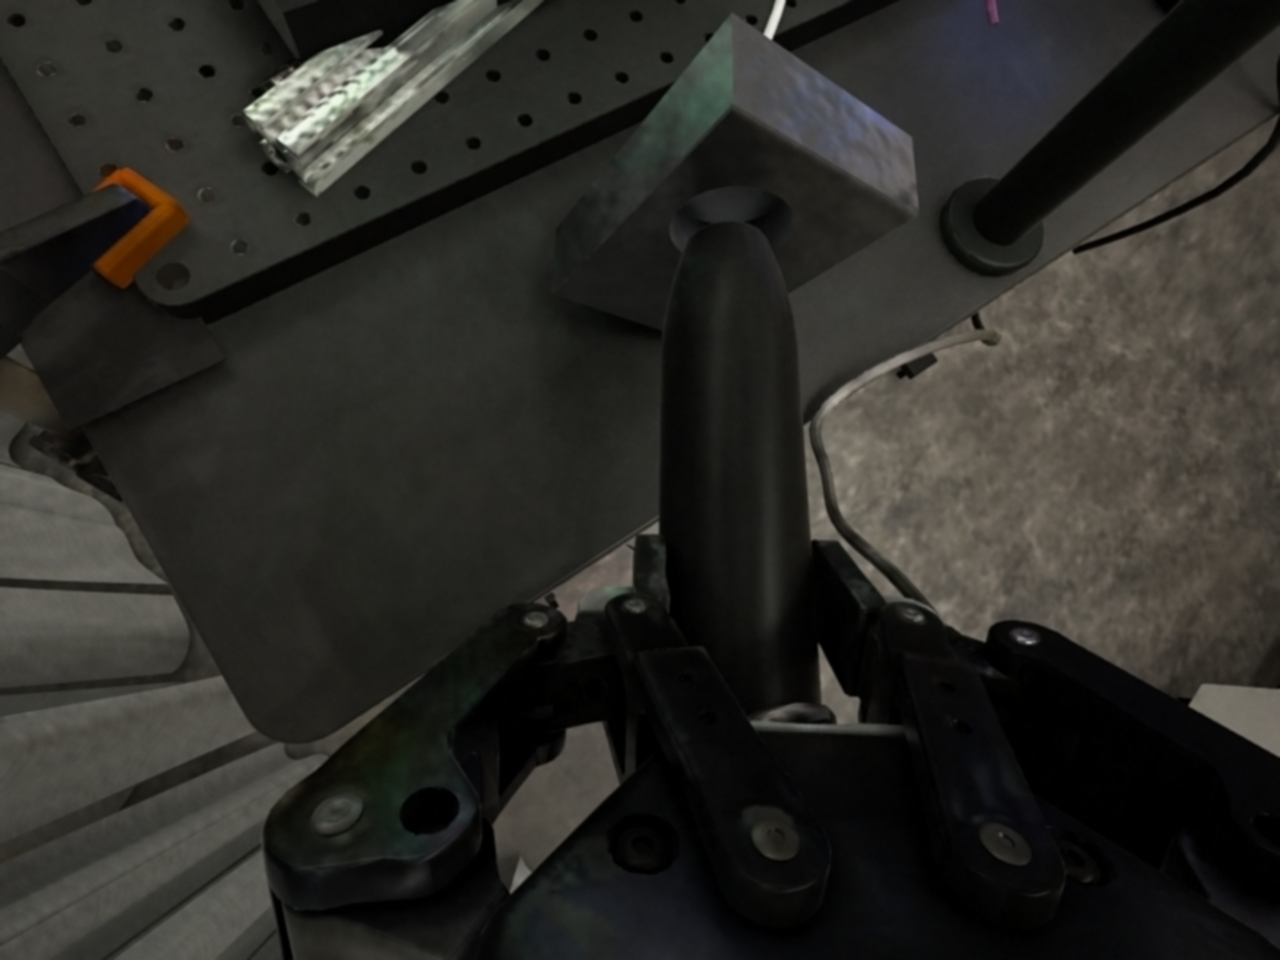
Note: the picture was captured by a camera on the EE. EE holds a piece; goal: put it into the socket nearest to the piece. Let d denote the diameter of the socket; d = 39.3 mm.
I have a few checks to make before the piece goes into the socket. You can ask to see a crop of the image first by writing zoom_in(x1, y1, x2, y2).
zoom_in(340, 0, 1060, 720)
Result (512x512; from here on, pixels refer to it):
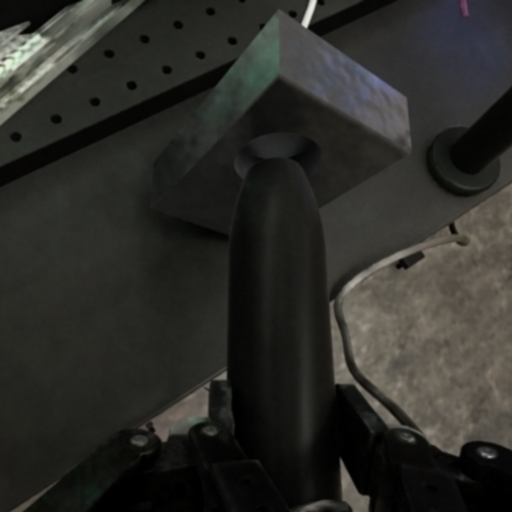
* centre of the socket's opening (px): (278, 163)
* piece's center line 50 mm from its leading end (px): (276, 281)
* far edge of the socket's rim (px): (278, 188)
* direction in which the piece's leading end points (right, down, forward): [0.02, -0.95, 0.30]
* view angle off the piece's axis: 52°
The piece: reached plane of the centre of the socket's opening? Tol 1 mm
no
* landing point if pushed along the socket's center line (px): (274, 153)
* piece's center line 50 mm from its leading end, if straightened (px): (274, 283)
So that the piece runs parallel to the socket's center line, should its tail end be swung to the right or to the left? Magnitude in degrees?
left, 1°
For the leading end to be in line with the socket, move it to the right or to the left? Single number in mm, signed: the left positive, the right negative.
-2
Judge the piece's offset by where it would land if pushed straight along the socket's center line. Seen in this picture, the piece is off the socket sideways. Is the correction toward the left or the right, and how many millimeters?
Toward the right, 2 mm
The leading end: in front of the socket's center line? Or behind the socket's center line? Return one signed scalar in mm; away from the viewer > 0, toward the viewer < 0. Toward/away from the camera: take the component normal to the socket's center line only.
-7
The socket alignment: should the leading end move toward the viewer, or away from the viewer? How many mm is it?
away, 7 mm
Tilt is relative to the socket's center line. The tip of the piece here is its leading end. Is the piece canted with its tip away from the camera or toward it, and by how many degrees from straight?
Tip away from the camera, 3°
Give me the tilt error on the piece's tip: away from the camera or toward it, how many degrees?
Away from the camera, 3°
